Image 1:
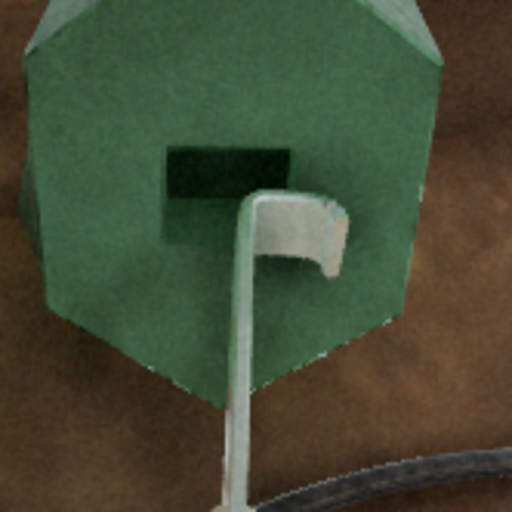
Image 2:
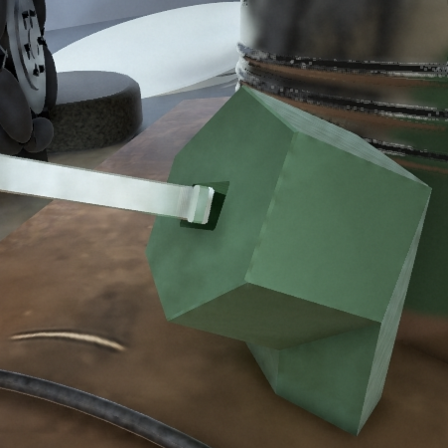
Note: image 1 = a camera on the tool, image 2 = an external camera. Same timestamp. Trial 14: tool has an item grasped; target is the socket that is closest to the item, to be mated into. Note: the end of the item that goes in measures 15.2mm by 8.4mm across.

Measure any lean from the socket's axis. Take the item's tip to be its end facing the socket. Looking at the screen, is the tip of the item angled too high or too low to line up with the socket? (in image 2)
Too high
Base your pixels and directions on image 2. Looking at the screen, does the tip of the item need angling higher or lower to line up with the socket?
Lower
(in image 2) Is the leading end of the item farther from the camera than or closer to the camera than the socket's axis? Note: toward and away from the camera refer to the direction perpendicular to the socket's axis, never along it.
closer
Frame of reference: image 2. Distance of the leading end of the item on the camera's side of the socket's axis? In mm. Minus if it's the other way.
9
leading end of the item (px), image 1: (289, 220)
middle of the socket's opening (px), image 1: (227, 197)
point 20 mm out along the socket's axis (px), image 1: (225, 252)
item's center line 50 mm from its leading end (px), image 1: (290, 452)
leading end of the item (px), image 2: (203, 205)
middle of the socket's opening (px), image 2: (202, 205)
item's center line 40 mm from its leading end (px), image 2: (45, 179)
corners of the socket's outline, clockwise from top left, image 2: (192, 183), (230, 181), (214, 230), (178, 226)
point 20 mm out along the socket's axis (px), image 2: (136, 182)
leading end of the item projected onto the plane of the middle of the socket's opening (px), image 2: (219, 211)
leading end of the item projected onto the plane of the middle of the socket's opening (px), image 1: (288, 208)
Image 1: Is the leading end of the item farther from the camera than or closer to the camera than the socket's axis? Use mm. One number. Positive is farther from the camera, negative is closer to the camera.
2
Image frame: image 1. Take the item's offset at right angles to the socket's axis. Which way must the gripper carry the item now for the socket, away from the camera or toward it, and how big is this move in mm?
Toward the camera, 2 mm.
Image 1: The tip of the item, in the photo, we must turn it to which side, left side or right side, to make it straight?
left
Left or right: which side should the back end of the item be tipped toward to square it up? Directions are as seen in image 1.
Right
